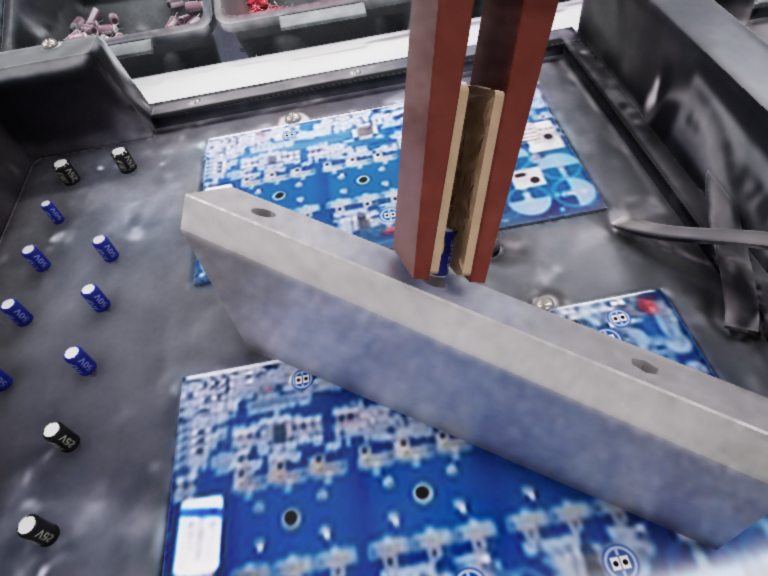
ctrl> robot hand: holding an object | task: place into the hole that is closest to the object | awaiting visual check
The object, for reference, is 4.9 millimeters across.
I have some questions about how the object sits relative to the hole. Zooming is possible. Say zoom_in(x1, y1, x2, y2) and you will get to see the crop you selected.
zoom_in(390, 230, 490, 330)
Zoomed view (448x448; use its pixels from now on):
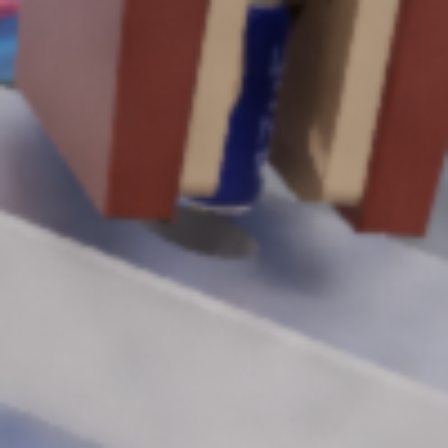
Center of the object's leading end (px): (212, 198)
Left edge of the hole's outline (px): (138, 211)
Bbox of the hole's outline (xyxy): [138, 203, 258, 258]
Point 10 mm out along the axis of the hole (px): (254, 55)
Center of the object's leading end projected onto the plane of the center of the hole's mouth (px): (202, 230)

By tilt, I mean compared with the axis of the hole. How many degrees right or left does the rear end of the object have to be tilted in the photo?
8° right.

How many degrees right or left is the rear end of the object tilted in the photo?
8° left.
